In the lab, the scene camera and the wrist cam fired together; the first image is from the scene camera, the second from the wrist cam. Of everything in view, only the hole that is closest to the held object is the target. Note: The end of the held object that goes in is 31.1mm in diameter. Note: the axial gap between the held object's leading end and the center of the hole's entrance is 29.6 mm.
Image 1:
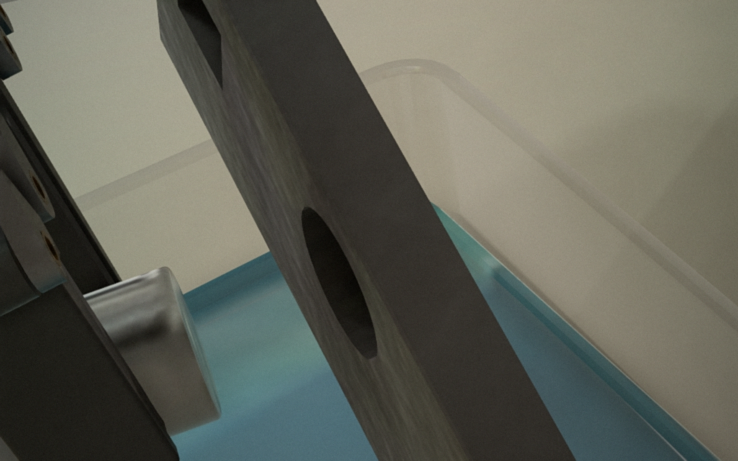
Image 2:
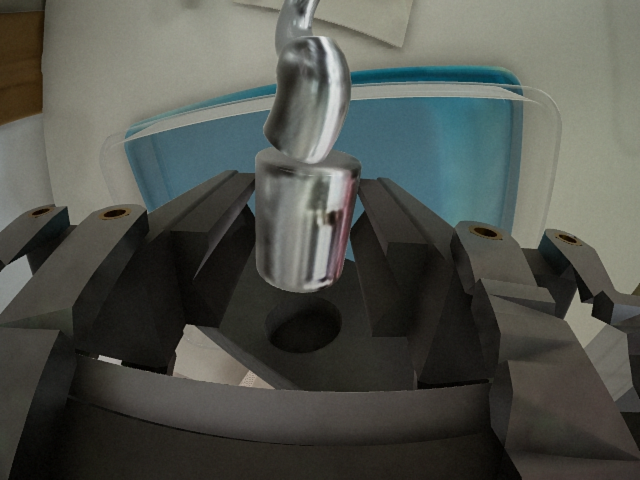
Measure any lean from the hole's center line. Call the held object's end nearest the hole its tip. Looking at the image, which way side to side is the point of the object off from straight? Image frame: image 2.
Left

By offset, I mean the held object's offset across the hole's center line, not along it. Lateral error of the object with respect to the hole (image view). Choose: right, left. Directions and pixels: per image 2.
Right

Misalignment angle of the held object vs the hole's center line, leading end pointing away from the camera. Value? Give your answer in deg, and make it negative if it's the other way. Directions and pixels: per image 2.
0
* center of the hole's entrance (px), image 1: (338, 283)
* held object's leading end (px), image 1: (195, 341)
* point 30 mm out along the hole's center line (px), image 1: (197, 346)
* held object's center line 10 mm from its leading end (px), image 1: (146, 359)
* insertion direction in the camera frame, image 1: [0.89, -0.39, 0.24]
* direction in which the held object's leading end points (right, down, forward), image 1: [0.94, -0.33, 0.06]
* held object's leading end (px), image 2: (299, 265)
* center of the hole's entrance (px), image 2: (302, 322)
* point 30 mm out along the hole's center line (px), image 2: (292, 265)
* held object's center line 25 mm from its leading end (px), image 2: (305, 202)
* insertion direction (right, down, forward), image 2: [0.08, 0.84, 0.54]
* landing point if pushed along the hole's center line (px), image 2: (308, 321)
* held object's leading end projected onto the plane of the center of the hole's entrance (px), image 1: (334, 280)

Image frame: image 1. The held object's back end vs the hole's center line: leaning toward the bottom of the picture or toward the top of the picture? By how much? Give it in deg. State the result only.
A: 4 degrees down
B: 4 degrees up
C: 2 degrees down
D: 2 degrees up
B

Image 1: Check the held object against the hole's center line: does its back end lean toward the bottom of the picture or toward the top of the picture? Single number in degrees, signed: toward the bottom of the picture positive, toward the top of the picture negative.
-4
